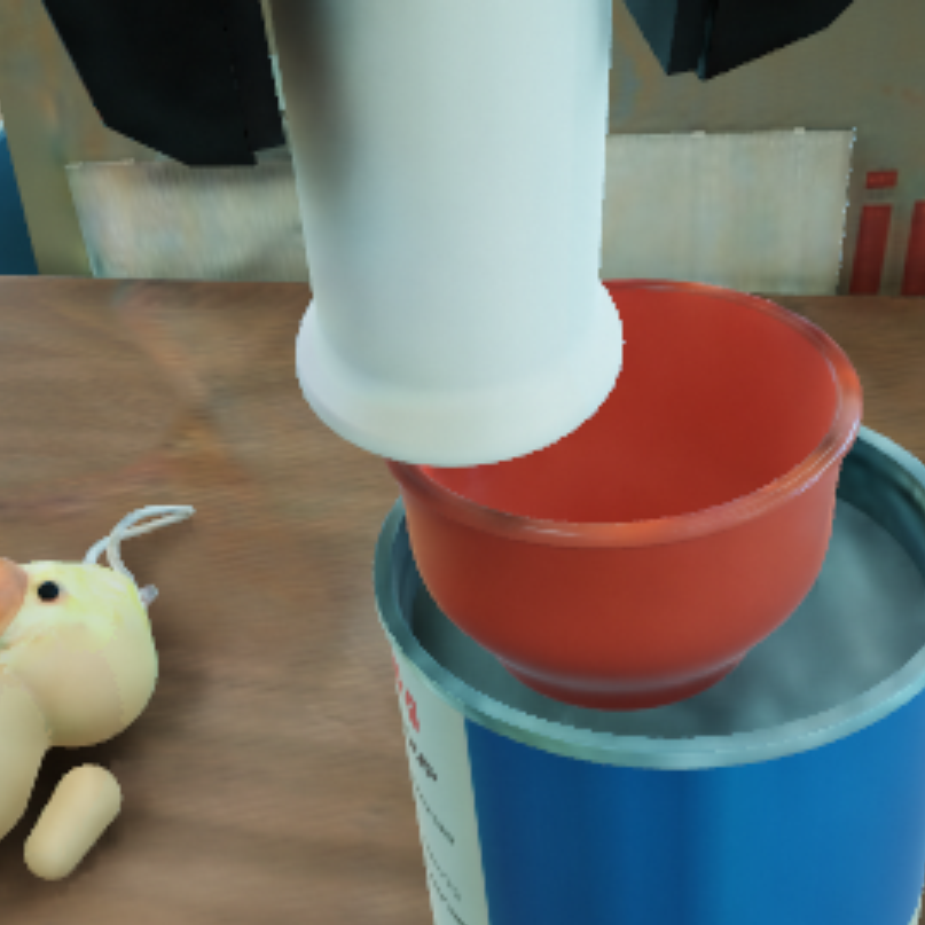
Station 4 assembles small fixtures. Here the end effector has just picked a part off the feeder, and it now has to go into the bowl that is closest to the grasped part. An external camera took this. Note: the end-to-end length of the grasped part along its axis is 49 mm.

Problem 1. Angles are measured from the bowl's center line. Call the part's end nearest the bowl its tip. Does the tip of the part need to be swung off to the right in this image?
Yes.
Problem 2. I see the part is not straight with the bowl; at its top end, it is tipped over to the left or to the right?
It is tipped to the right.
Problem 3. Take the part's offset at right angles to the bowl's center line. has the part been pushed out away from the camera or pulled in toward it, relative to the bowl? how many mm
pulled in toward the camera, 10.2 mm
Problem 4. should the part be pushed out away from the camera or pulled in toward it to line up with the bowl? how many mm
pushed out away from the camera, 10.2 mm
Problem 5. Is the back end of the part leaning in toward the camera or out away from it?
toward
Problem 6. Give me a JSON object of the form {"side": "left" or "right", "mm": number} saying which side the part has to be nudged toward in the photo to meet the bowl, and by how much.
{"side": "right", "mm": 14.0}
